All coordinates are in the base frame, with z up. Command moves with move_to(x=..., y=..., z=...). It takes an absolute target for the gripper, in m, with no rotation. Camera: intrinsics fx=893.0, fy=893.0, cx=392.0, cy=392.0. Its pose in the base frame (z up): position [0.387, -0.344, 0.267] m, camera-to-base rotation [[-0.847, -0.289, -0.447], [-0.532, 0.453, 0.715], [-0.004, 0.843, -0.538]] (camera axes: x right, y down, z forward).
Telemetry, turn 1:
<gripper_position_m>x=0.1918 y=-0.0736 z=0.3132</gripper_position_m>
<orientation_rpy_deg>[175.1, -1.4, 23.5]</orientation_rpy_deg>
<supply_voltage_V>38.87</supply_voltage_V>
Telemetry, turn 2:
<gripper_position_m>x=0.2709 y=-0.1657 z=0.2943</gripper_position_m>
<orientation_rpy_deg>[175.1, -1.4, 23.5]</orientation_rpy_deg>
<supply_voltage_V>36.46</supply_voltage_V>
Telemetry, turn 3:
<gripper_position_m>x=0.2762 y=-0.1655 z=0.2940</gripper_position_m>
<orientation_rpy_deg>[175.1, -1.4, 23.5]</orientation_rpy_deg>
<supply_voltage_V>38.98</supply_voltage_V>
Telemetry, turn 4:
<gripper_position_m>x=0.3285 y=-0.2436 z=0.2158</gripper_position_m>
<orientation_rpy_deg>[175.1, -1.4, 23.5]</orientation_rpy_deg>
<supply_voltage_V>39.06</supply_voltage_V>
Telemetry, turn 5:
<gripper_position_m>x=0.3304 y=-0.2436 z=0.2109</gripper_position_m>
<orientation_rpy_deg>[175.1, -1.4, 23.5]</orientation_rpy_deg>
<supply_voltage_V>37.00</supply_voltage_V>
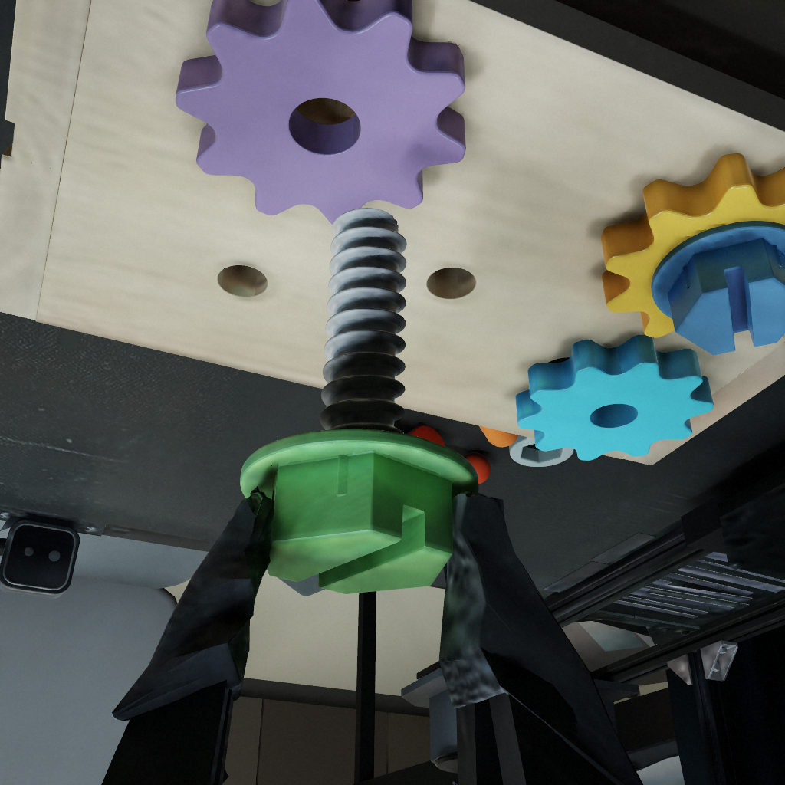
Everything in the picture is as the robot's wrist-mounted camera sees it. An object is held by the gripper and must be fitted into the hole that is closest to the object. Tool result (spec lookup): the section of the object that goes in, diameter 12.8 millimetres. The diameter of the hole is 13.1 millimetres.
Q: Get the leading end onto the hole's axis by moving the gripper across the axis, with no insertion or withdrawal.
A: move_to(x=0.3373, y=-0.2396, z=0.2109)
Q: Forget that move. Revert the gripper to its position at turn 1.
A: move_to(x=0.1918, y=-0.0736, z=0.3132)
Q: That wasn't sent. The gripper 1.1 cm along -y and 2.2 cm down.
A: move_to(x=0.3304, y=-0.2546, z=0.1889)
